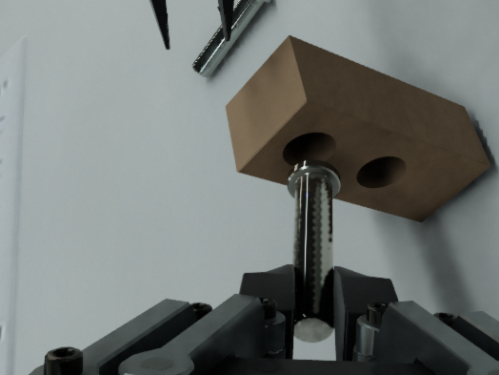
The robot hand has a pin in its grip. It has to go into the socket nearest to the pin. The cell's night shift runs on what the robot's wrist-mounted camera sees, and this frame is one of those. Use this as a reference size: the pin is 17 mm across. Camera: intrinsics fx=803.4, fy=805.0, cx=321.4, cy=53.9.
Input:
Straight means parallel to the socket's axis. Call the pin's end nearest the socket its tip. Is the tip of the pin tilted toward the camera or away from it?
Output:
away

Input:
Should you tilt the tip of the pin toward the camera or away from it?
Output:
toward

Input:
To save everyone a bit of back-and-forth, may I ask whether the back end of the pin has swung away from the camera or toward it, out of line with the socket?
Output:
Toward

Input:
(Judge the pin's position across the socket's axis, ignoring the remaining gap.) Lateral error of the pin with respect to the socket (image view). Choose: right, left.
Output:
Left

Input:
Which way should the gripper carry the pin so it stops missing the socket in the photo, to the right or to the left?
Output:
It should carry it to the right.

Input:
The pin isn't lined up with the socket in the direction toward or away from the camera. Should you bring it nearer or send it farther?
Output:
Nearer

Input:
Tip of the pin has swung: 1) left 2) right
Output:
2
